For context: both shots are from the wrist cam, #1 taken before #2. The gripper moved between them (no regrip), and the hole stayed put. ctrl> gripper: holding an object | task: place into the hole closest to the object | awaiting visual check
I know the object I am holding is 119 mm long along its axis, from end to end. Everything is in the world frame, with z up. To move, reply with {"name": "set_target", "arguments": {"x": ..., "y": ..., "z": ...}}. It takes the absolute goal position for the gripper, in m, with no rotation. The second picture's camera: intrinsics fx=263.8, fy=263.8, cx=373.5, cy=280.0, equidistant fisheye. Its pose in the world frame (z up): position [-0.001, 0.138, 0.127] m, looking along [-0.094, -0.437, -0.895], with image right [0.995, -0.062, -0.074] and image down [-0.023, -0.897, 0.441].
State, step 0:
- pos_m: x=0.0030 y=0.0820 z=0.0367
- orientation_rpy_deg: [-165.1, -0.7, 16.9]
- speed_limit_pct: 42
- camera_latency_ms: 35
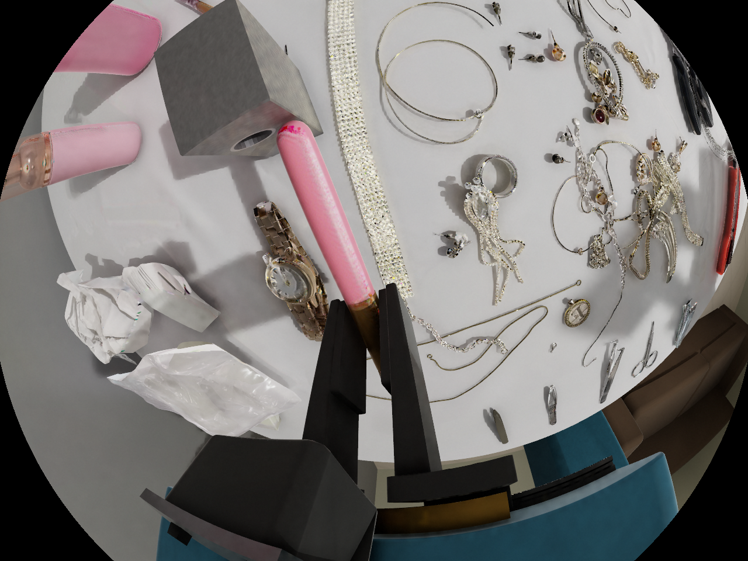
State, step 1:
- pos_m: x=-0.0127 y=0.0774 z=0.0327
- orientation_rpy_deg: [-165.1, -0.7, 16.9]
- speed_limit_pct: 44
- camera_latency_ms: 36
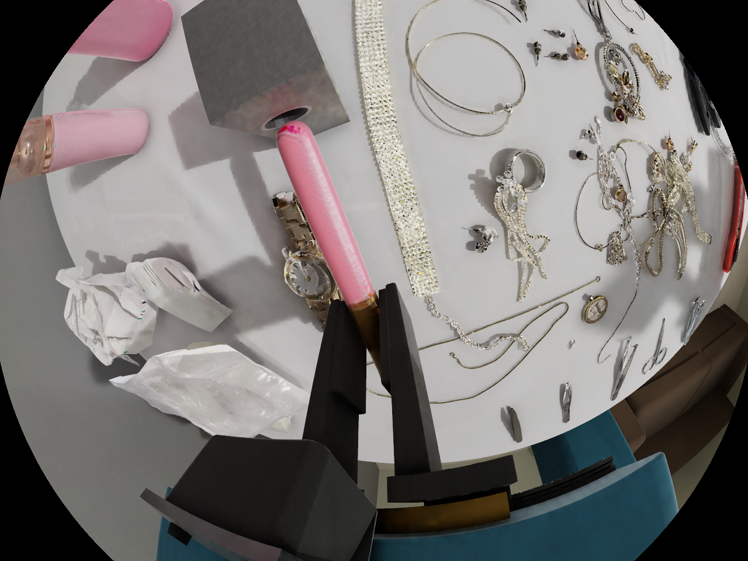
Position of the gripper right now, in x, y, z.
x=-0.0127 y=0.0774 z=0.0327
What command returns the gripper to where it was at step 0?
{"name": "set_target", "arguments": {"x": 0.0030, "y": 0.0820, "z": 0.0367}}
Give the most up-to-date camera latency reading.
36 ms
